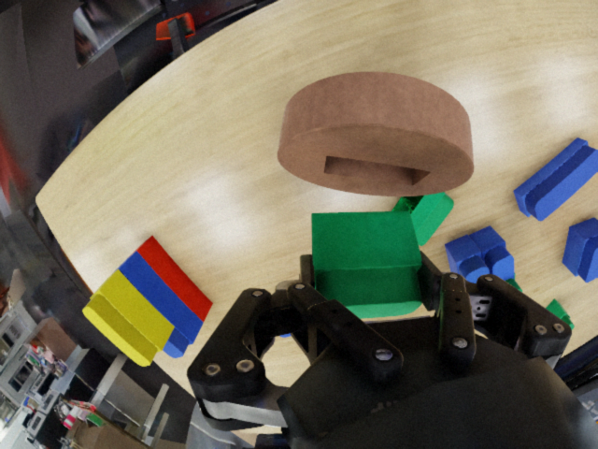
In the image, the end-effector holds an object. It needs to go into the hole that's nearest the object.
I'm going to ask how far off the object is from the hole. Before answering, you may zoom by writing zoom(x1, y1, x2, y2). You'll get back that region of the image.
zoom(220, 70, 500, 350)
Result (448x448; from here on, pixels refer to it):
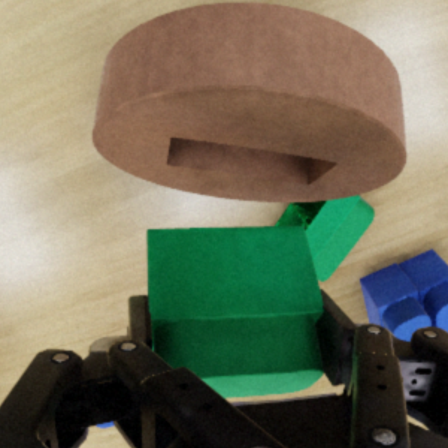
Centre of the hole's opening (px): (248, 163)
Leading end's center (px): (222, 249)
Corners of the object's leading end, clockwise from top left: (146, 228), (304, 225), (285, 267), (147, 271)
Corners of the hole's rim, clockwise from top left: (170, 137), (339, 163), (308, 185), (166, 165)
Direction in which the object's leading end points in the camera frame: [0.00, -0.83, 0.56]
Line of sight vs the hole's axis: 71°
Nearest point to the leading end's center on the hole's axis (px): (241, 248)
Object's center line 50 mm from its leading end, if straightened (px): (208, 370)
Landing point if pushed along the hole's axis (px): (229, 168)
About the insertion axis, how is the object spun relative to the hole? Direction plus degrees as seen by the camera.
CCW 2°
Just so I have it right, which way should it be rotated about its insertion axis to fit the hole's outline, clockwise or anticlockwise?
Clockwise
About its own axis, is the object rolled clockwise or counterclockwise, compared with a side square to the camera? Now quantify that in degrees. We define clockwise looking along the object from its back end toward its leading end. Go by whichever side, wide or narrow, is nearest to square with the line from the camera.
Clockwise, 12°
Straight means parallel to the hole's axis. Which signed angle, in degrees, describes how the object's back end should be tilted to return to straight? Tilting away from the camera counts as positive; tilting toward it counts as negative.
+26°
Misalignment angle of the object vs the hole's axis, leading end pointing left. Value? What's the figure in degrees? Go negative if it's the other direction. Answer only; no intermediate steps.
+12
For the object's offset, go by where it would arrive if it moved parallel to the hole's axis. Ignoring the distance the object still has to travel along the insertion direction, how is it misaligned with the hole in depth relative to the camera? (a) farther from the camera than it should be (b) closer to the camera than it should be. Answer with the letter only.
a
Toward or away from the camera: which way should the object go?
Toward the camera
